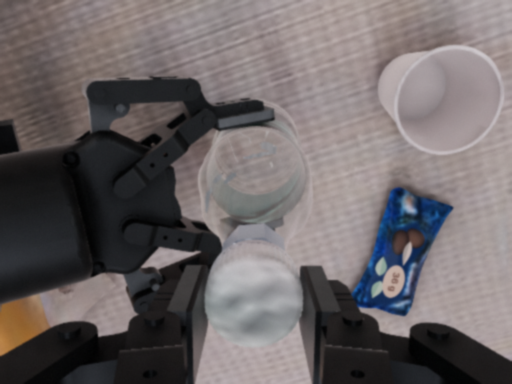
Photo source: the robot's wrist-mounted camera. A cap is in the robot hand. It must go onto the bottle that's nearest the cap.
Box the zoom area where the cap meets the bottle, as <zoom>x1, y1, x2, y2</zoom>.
<zoom>170, 210, 330, 370</zoom>
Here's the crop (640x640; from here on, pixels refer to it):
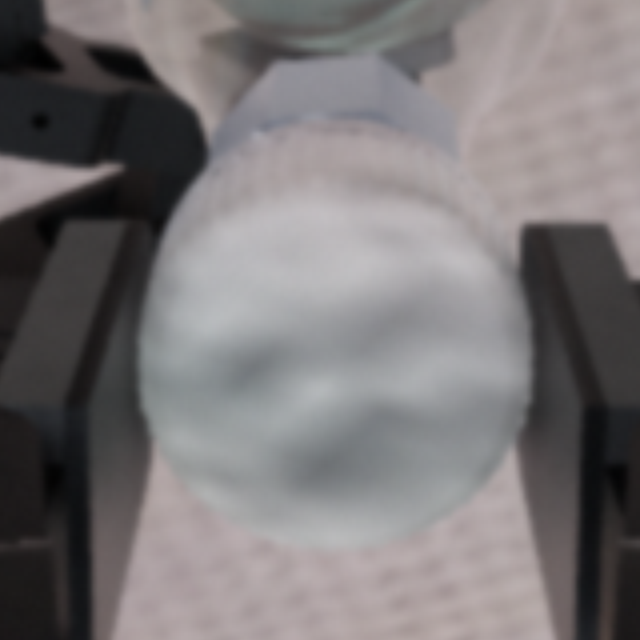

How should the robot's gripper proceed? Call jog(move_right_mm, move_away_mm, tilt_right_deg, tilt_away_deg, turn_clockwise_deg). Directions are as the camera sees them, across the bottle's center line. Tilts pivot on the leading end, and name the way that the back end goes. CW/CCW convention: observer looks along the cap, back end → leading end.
jog(-0.2, 2.2, 0, 8, 0)
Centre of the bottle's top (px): (335, 230)
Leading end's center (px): (335, 291)
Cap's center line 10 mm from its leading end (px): (335, 338)
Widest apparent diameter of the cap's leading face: 362 px
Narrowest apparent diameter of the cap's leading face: 339 px
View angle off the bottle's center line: 29°
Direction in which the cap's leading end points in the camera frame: [0.00, -0.19, 0.98]

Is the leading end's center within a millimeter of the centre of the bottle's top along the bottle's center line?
No
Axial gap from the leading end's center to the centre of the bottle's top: 15.0 mm
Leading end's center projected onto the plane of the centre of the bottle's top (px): (338, 209)
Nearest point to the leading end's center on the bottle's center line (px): (333, 314)
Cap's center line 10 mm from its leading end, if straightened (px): (333, 354)
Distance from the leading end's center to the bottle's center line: 2.2 mm
